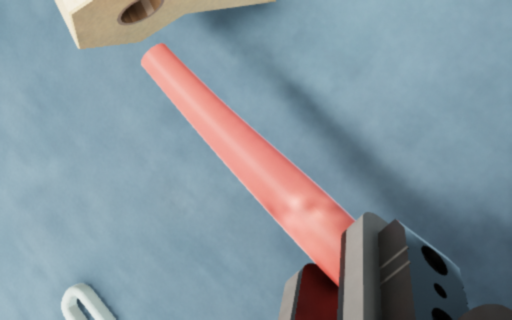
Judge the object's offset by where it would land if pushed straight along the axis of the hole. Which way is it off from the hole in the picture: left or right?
Left

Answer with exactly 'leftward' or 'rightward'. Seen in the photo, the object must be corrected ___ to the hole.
rightward

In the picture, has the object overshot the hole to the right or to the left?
It has overshot to the left.

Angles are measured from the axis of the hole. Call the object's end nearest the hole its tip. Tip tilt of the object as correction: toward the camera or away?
As correction, the tip should be tilted 7° toward the camera.

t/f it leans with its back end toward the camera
true

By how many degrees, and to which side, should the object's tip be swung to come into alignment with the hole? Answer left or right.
15 degrees, right

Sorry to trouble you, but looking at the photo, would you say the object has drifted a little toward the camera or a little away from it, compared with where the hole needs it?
away

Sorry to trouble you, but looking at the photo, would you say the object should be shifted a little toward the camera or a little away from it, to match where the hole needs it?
toward

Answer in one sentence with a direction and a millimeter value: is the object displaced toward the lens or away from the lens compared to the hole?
It is displaced 3.3 mm away from the lens.
